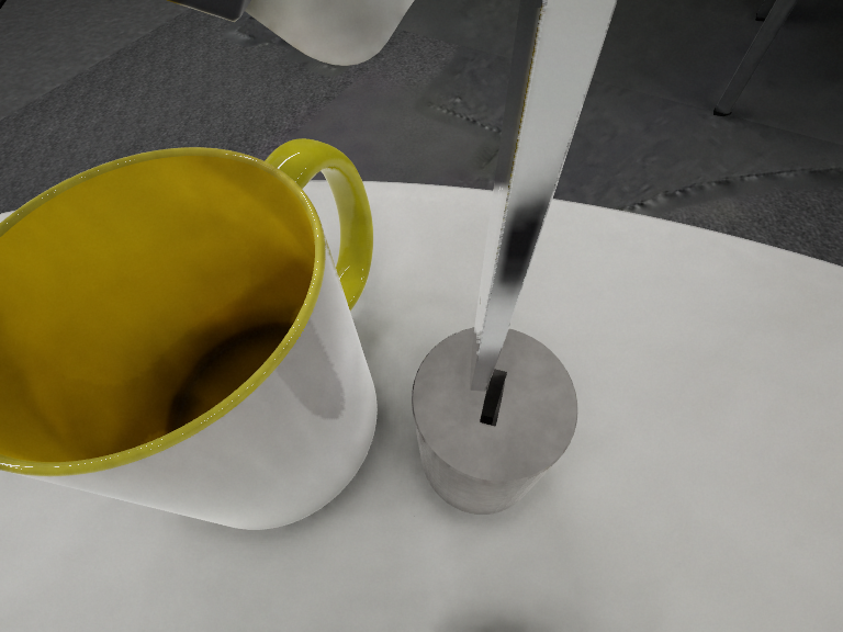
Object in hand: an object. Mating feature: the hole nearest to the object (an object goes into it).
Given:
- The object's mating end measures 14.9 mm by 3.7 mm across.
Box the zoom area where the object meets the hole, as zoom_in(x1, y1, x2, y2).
zoom_in(280, 150, 640, 510)
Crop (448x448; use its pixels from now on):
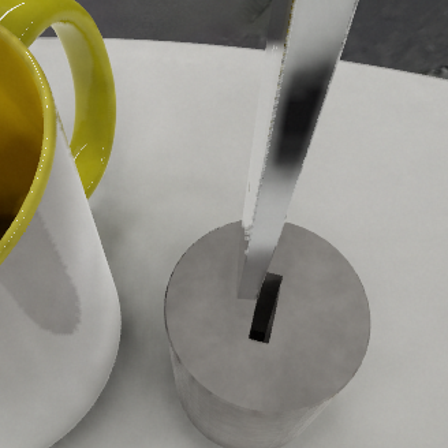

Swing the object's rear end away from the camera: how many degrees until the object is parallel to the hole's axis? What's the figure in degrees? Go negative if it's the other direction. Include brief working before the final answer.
Bottom at [246, 274]
50 mm back along its center line: [275, 137]
If it were straight, that would be at [276, 90]
The difference has a component of 44.3 px towards the camera
At about 7.02 px/mm, that's 44.3 / 7.02 = 6.3 mm
Its rear end leans asin(6.3 / 50) = 7° that way, so its bottom points away from the camera
Answer: +7

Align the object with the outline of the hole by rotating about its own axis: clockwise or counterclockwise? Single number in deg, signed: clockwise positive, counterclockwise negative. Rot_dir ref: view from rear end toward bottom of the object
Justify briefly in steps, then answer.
Across its bottom, its midline runs from [237, 273] to [255, 274]
Matched to the hole, that would run from [237, 271] to [255, 276]
So it's rolled about 11° counterclockwise
Answer: +11
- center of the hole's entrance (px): [266, 306]
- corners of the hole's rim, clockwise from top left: [263, 271], [283, 275], [268, 344], [247, 338]
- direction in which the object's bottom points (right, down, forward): [0.06, 0.40, 0.91]
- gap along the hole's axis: 14.2 mm
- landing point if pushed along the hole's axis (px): [241, 301]
